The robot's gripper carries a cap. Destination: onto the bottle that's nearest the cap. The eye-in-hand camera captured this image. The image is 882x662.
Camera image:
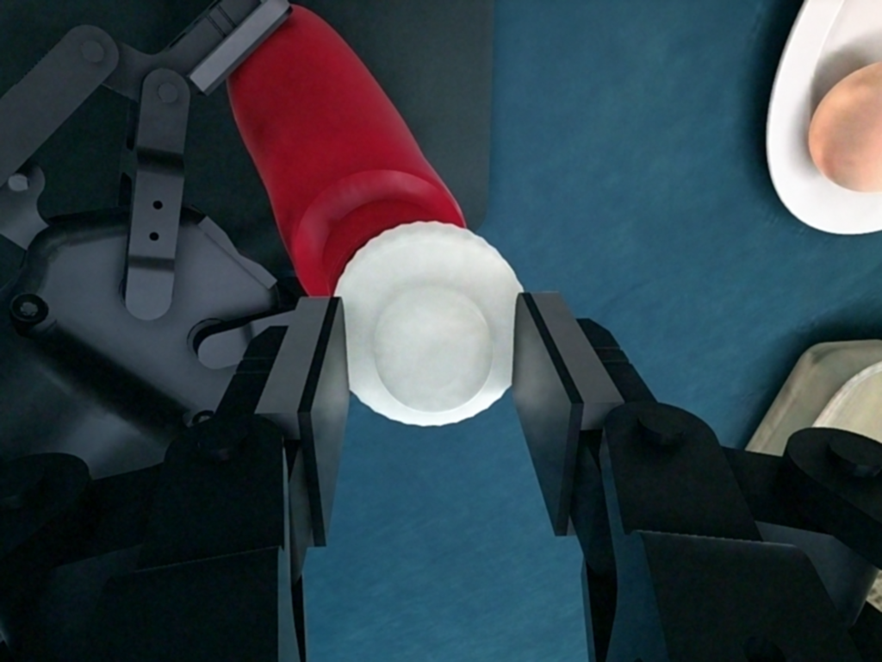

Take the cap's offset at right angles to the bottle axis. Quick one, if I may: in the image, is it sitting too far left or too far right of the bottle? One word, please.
right

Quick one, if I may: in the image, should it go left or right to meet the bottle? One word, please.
left

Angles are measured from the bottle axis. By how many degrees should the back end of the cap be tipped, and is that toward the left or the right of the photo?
4°, toward the right.

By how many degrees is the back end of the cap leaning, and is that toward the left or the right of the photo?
4°, toward the left.

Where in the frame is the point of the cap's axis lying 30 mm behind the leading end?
(435, 362)

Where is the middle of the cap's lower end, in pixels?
(427, 316)

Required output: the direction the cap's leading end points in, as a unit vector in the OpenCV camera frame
[-0.06, -0.26, 0.96]

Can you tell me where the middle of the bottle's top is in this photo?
(397, 284)

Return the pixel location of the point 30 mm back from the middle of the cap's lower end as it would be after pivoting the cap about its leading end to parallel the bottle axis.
(474, 416)

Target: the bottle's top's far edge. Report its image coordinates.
(420, 332)

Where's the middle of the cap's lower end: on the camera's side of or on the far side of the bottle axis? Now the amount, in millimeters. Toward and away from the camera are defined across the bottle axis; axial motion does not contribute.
far side, 1 mm

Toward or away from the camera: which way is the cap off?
Away from the camera

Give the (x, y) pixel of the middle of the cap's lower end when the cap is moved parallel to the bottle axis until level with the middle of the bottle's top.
(412, 283)

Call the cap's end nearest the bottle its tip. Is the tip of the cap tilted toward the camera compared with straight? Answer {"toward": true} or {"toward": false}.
{"toward": false}

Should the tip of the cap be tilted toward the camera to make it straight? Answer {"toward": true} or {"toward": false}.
{"toward": true}
